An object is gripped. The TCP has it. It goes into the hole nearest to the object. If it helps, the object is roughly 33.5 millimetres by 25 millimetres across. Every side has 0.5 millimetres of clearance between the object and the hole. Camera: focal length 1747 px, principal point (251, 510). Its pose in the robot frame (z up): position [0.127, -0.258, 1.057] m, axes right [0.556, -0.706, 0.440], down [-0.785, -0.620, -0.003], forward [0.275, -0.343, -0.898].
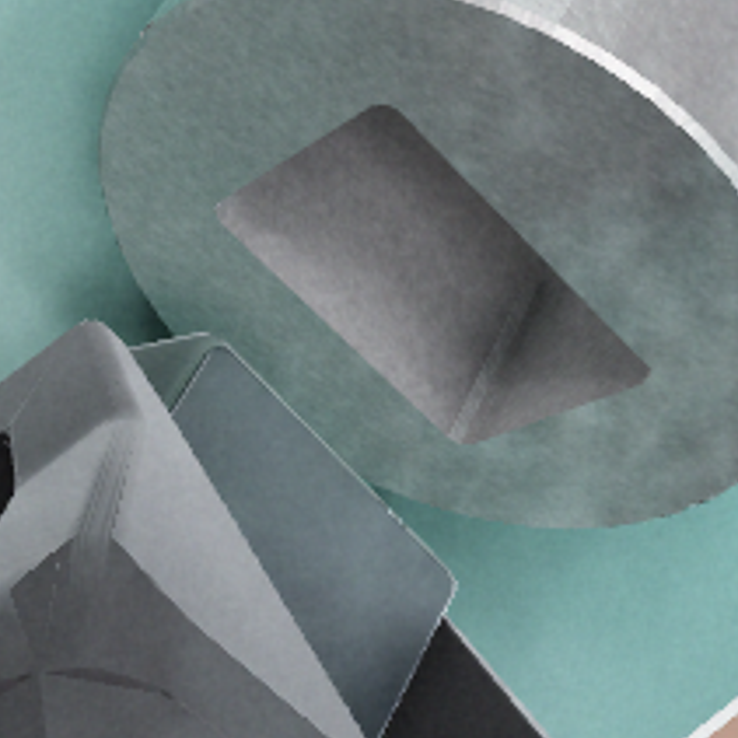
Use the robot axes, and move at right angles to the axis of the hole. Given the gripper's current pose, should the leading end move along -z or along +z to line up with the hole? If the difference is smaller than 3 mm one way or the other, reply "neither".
+z

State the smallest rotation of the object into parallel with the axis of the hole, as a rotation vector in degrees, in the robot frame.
[0, 6, -1]

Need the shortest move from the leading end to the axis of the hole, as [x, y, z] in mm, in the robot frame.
[2.3, -2.0, 8.8]

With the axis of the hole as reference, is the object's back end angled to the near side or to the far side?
far side

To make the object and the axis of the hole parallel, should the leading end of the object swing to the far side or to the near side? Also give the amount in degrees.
far side, 6°

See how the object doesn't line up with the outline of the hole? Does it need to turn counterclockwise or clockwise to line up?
counterclockwise

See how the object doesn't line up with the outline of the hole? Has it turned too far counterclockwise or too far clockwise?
clockwise

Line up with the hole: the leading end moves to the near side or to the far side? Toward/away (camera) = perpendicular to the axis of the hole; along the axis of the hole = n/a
near side

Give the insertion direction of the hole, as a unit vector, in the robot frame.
[0.97, 0.00, -0.26]

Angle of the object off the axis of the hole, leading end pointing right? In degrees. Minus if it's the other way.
+1
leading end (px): (256, 466)
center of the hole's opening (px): (426, 291)
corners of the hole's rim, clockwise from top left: (207, 209), (385, 96), (659, 377), (459, 448)
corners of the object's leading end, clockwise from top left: (48, 357), (217, 320), (470, 579), (287, 583)
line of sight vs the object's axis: 65°
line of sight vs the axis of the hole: 51°
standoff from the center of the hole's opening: 19.8 mm
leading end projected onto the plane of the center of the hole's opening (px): (347, 306)
